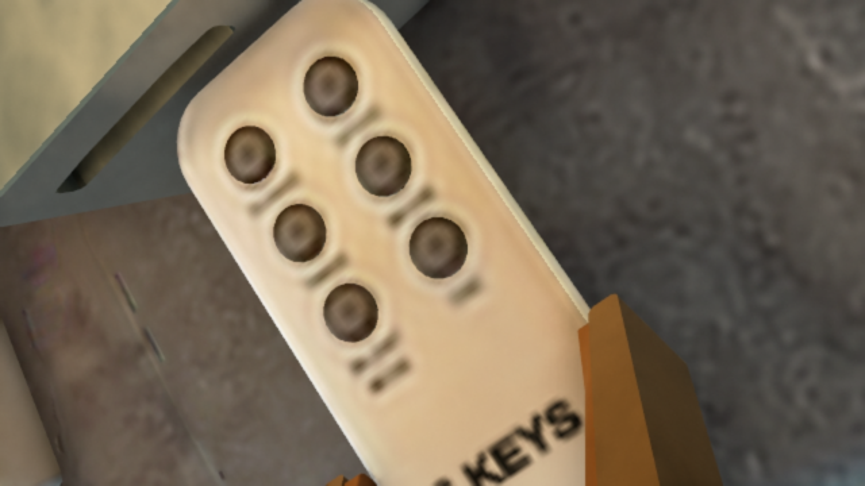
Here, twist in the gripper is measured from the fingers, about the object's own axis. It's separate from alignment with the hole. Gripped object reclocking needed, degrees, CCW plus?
+6.4°

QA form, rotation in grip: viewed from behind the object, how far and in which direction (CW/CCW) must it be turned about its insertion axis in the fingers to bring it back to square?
6.4° CCW

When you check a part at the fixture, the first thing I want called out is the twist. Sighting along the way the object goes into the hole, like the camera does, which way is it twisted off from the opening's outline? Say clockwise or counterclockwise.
clockwise

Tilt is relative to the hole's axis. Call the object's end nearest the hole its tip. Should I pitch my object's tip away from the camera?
No.

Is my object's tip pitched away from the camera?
Yes.

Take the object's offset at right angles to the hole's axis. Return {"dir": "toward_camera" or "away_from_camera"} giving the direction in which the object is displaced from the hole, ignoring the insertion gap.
{"dir": "toward_camera"}

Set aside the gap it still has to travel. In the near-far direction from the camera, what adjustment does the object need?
Move it farther from the camera.

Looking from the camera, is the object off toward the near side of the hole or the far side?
Near side

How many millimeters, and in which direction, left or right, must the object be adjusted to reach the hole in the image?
18 mm, left

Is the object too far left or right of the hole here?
right
